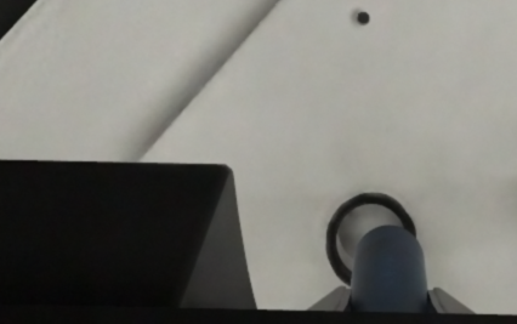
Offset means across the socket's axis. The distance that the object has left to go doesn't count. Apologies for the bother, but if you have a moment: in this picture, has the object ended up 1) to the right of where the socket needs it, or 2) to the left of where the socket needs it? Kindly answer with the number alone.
1
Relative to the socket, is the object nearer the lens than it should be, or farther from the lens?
Nearer
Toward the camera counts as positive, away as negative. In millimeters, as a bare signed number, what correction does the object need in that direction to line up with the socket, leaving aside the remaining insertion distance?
-0.8
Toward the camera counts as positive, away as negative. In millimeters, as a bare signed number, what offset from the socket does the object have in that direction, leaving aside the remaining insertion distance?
0.8
